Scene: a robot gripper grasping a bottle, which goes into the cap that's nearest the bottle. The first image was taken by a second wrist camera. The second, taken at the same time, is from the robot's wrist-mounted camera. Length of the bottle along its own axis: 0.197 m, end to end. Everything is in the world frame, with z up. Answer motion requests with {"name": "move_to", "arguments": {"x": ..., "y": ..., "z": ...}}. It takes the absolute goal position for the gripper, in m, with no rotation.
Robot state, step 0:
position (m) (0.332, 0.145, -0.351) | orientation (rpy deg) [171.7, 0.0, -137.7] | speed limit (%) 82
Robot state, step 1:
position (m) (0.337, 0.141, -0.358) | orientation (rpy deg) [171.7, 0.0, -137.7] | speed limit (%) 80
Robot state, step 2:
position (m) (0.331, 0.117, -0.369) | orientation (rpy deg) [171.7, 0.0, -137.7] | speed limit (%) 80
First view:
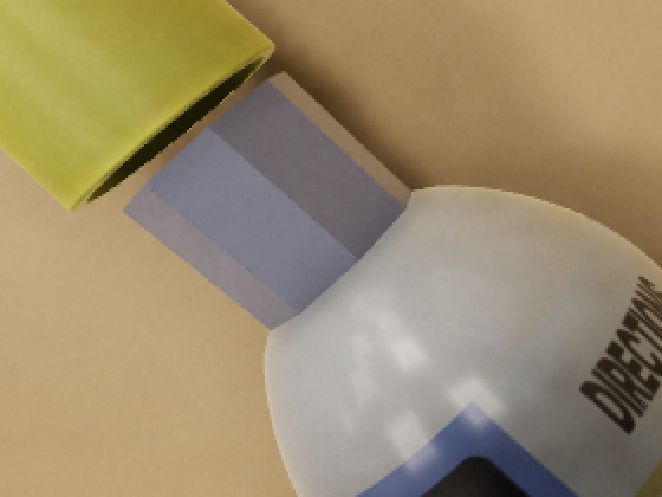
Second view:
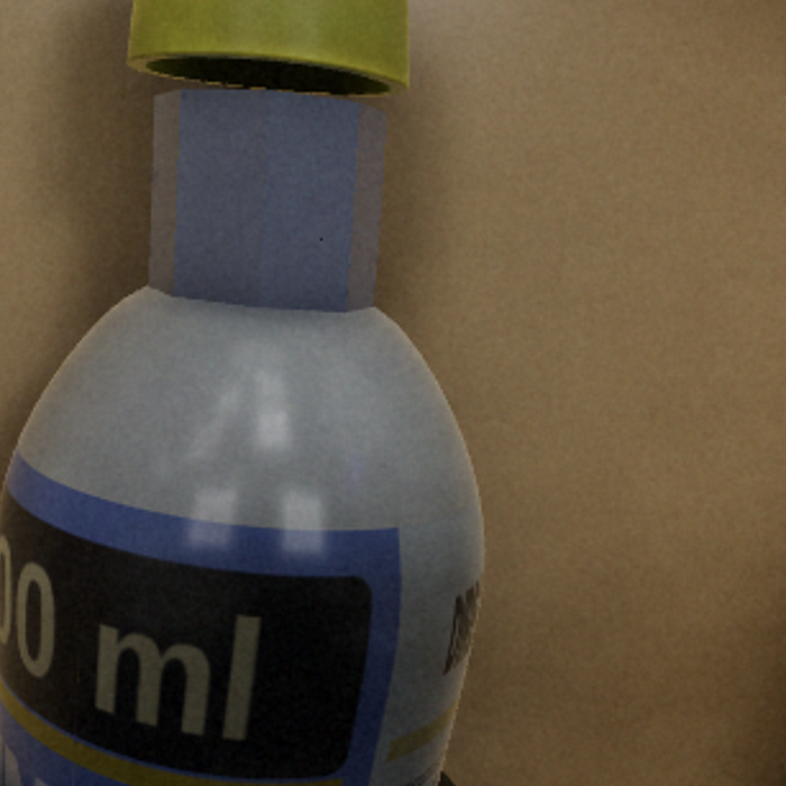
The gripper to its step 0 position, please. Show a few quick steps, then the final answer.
Now at (0.331, 0.117, -0.369)
Move by (0.001, 0.028, 0.018)
x: 0.331 + 0.001 = 0.332
y: 0.117 + 0.028 = 0.145
z: -0.369 + 0.018 = -0.351
Answer: {"name": "move_to", "arguments": {"x": 0.332, "y": 0.145, "z": -0.351}}

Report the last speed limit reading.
80%
